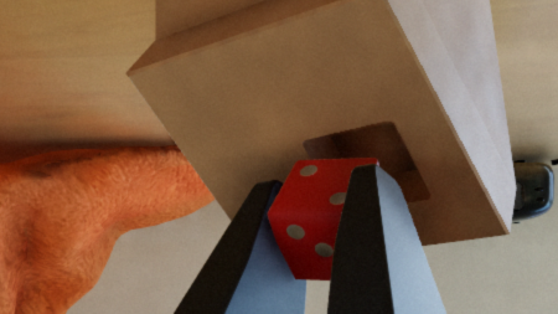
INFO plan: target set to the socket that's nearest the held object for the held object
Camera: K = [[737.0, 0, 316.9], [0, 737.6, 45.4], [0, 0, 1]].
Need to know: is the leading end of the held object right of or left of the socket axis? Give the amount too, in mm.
2.1 mm left

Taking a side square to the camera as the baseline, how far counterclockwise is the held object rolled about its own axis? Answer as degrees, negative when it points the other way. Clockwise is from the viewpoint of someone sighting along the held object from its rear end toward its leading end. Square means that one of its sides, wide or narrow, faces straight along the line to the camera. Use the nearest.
32

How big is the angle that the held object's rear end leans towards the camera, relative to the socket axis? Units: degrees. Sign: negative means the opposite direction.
5

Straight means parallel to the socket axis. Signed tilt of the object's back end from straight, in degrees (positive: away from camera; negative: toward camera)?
-5°

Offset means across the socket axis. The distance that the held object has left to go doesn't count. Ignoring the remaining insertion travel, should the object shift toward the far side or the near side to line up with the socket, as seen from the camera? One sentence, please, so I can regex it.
It should shift toward the near side.

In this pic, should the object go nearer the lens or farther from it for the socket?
Nearer

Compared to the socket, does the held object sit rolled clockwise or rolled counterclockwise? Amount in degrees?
13° clockwise
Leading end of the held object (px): (344,190)
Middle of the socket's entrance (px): (366,169)
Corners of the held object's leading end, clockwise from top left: (293,158), (377,155), (396,222), (314,222)
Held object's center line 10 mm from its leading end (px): (328,228)
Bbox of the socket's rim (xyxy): [297, 119, 435, 213]
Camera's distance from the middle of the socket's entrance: 13.1 cm
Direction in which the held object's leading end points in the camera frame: [0.30, -0.47, 0.83]
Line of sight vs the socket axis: 45°
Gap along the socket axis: 2.4 mm
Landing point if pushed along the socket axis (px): (348,181)
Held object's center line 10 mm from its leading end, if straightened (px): (327,232)
